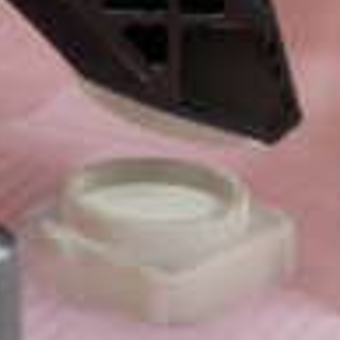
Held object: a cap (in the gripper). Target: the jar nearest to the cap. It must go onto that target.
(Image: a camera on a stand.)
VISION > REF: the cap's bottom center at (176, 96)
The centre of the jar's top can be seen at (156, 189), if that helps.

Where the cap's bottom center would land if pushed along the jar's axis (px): (173, 166)
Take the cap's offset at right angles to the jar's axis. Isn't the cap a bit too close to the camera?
No
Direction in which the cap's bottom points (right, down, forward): [-0.26, 0.90, 0.35]
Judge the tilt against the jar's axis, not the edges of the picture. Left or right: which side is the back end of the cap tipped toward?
Right
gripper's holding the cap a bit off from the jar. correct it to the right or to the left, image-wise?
to the left
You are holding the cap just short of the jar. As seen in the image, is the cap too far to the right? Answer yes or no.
Yes
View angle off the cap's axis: 69°
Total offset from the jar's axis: 8.8 mm
